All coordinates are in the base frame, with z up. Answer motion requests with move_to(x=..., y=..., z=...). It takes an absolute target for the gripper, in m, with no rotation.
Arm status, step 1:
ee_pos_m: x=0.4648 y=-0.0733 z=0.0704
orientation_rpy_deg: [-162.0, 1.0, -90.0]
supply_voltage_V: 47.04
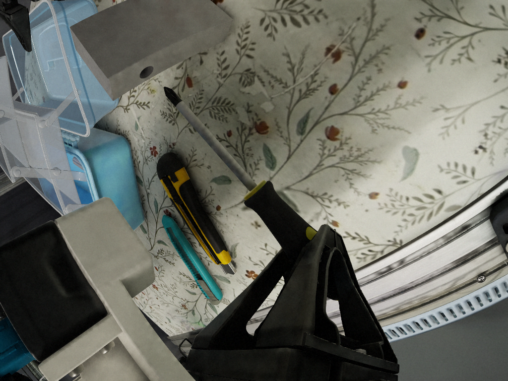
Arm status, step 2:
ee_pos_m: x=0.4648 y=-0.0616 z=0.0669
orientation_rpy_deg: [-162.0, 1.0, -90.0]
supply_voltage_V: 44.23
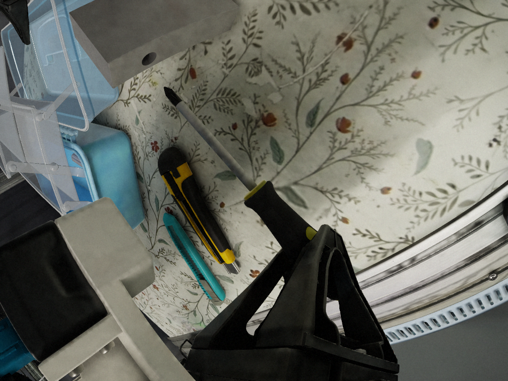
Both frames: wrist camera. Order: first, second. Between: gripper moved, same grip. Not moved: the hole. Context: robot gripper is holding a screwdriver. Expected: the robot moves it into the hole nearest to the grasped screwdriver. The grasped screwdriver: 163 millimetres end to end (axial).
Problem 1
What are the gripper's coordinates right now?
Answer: x=0.4648 y=-0.0616 z=0.0669

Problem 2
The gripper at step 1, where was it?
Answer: x=0.4648 y=-0.0733 z=0.0704
